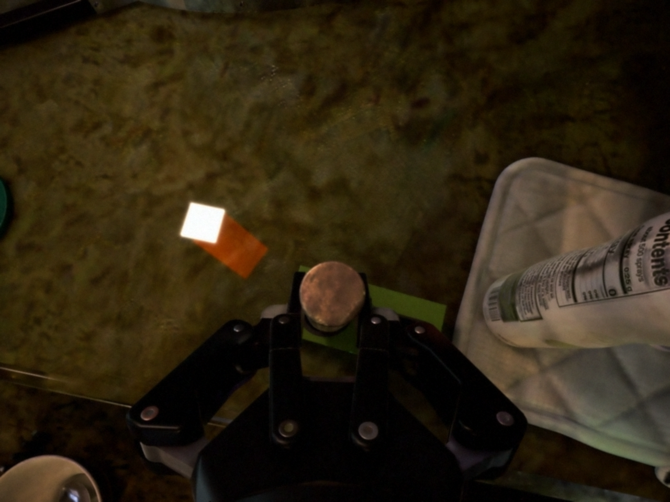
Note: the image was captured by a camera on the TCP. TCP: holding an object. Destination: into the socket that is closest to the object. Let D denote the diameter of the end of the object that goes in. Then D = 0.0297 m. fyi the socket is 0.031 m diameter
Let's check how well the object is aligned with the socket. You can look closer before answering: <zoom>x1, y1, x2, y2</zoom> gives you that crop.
<zoom>290, 250, 400, 360</zoom>
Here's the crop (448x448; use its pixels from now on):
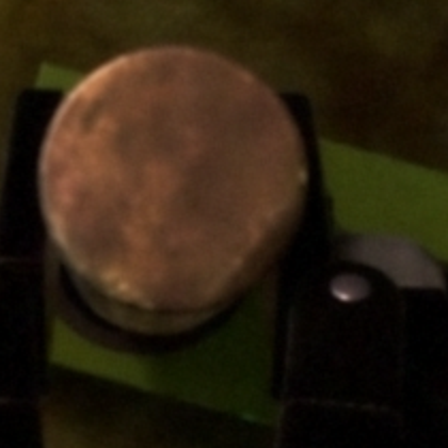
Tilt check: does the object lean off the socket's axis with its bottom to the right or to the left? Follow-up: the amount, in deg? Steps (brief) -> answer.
Bottom at [158, 237]
50 mm back along its center line: [165, 203]
If it were straight, that would be at [159, 206]
The difference has a component of 6.2 px to the right
At about 7.91 px/mm, that's 6.2 / 7.91 = 0.8 mm
Its top leans asin(0.8 / 50) = 1° that way, so its bottom points to the left
Answer: 1° left
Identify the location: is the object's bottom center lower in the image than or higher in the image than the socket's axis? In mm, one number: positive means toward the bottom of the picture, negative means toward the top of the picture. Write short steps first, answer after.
Bottom at [158, 237], socket at [145, 237]
Gap along the axis ≈ 3.0 mm
Pushed straight in, it lands at [158, 239]
Its miss has a component of 2.4 px toward the bottom of the picture
Scale that way ≈ 6.36 px/mm
Offset = 2.4 / 6.36 = 0.4 mm
Answer: +0.4
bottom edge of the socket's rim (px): [144, 337]
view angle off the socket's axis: 5°
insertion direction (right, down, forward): [-0.02, 0.22, 0.98]
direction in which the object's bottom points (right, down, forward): [-0.03, 0.23, 0.97]
